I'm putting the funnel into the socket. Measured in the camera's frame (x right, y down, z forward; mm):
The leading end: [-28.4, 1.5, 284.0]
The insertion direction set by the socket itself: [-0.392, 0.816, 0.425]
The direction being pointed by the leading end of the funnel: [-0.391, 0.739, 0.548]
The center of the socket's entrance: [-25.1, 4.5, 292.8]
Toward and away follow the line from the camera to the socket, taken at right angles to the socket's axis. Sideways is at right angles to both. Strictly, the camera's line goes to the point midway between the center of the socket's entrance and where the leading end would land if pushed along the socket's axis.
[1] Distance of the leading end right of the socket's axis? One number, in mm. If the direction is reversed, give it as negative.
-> -4.9
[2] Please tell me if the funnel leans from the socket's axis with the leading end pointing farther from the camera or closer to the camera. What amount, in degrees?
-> farther, 8.2 deg
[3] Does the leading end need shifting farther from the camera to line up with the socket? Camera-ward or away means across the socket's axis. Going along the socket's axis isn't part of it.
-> yes
